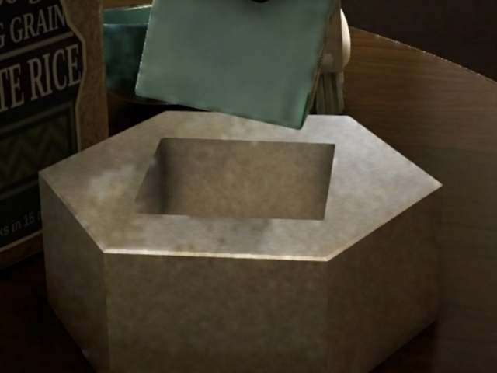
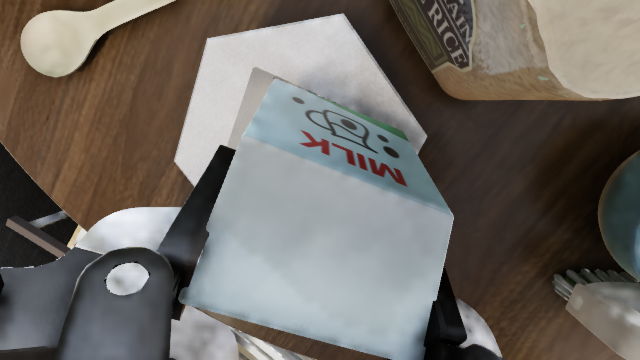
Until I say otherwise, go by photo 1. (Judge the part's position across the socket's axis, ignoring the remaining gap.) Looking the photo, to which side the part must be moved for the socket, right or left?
Right

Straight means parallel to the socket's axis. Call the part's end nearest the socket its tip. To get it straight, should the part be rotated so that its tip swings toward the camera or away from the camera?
Away from the camera

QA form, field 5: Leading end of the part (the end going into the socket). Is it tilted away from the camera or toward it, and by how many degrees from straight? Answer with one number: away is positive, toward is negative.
-14°

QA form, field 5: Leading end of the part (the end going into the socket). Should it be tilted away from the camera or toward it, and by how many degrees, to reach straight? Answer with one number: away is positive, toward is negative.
14°

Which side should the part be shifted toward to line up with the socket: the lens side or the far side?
the lens side

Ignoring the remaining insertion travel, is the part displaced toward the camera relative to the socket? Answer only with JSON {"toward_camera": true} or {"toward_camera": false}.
{"toward_camera": false}

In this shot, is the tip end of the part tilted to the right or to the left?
It's tilted to the left.
